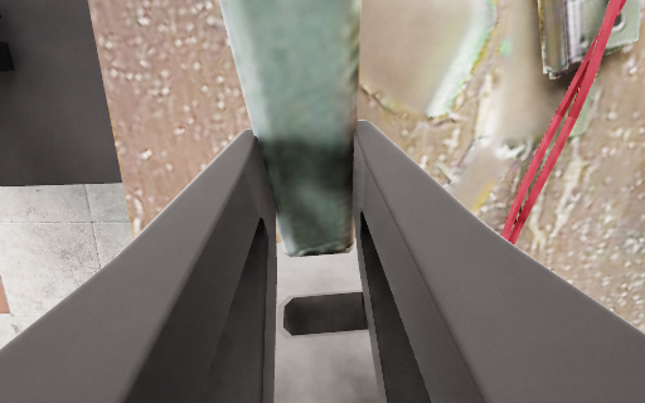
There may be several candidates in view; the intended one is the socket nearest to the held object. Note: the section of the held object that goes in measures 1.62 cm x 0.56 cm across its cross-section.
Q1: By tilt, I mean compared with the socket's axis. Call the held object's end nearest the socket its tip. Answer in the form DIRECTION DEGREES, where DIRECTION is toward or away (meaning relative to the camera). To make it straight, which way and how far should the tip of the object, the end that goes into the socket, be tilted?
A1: toward 15
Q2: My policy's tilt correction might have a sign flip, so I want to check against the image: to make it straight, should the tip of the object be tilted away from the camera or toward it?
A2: The tip should be tilted toward the camera.
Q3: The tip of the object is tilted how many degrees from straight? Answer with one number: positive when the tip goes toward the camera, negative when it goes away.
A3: -15°
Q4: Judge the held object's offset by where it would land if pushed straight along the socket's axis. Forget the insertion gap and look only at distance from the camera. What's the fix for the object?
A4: Move it toward the camera.
